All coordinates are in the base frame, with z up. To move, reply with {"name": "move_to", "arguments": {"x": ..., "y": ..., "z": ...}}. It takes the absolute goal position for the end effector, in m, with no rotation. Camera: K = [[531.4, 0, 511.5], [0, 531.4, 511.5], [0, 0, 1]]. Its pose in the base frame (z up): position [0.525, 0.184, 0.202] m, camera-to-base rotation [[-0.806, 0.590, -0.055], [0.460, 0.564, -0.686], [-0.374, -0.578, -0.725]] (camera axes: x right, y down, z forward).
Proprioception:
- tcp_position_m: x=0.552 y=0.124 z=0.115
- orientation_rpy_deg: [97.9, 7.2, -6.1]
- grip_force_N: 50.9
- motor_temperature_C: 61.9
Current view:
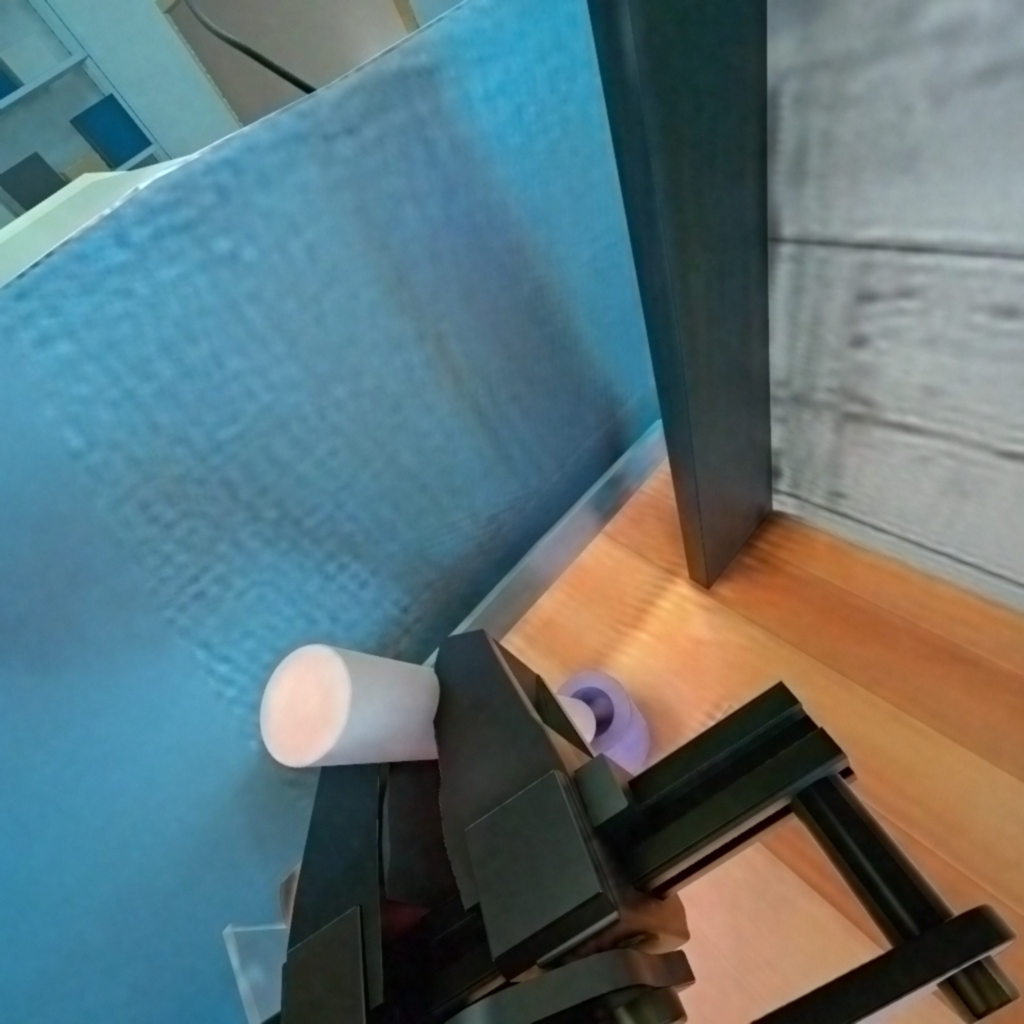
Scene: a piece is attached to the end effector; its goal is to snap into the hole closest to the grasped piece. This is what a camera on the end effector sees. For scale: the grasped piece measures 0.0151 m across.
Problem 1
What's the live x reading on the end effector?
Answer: 0.552

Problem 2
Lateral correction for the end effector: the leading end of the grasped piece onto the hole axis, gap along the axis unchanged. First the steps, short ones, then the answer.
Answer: Now at x=0.552 y=0.124 z=0.115
Move by x=-0.006 y=-0.002 z=0.000
x: 0.552 - 0.006 = 0.546
y: 0.124 - 0.002 = 0.122
z: 0.115 + 0.000 = 0.115
Answer: {"name": "move_to", "arguments": {"x": 0.546, "y": 0.122, "z": 0.115}}

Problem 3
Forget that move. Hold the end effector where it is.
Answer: {"name": "move_to", "arguments": {"x": 0.552, "y": 0.124, "z": 0.115}}

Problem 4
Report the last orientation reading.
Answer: [97.9, 7.2, -6.1]
